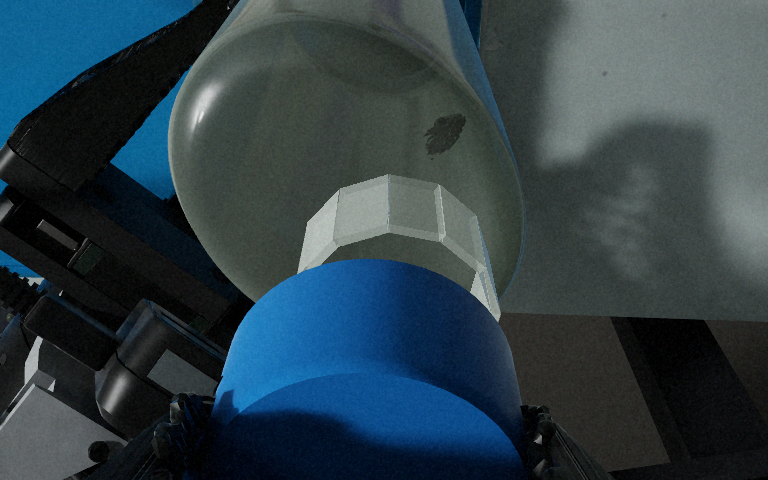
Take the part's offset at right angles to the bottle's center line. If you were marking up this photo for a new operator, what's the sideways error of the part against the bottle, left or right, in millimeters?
Left, 3.2 mm

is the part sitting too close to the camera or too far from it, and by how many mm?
too close to the camera, 2.1 mm
